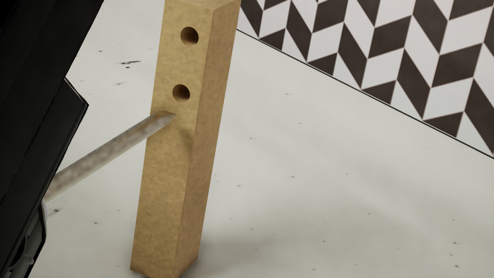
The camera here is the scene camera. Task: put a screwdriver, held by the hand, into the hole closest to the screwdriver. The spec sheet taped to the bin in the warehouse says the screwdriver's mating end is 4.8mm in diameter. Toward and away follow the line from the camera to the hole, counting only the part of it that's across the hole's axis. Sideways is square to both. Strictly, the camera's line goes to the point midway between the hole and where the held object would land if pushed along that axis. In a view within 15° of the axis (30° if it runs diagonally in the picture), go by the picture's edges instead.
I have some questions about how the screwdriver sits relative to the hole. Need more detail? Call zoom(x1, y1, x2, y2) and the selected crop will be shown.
zoom(100, 70, 200, 170)
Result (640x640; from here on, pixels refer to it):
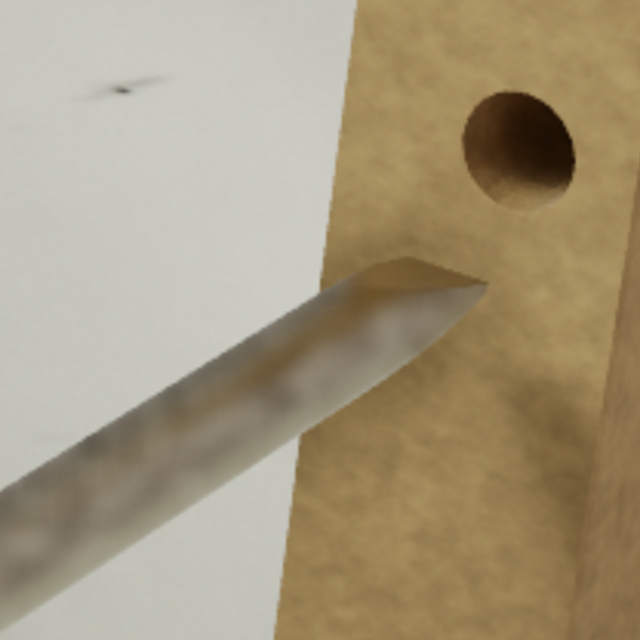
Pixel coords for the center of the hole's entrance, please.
(518,151)
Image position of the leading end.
(447,275)
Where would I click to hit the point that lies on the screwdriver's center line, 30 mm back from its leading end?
(115,487)
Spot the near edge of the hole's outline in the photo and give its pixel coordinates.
(563,122)
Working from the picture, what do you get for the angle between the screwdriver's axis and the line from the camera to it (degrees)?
33°
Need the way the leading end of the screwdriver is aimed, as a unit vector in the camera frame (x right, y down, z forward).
[0.38, -0.32, 0.87]
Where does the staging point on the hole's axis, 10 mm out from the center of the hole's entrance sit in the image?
(419,213)
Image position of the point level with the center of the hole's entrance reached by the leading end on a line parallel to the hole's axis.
(499,240)
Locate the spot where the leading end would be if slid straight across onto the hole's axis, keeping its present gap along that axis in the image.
(465,185)
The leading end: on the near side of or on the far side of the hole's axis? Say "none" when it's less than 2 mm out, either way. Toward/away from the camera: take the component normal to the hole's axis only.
far side
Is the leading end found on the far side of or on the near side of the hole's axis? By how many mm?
far side, 3.5 mm
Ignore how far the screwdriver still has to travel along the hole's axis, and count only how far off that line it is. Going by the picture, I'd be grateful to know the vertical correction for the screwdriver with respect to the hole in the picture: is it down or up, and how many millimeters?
Up, 3.0 mm
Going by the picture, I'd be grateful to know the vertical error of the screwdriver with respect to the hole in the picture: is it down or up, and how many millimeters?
Down, 3.0 mm
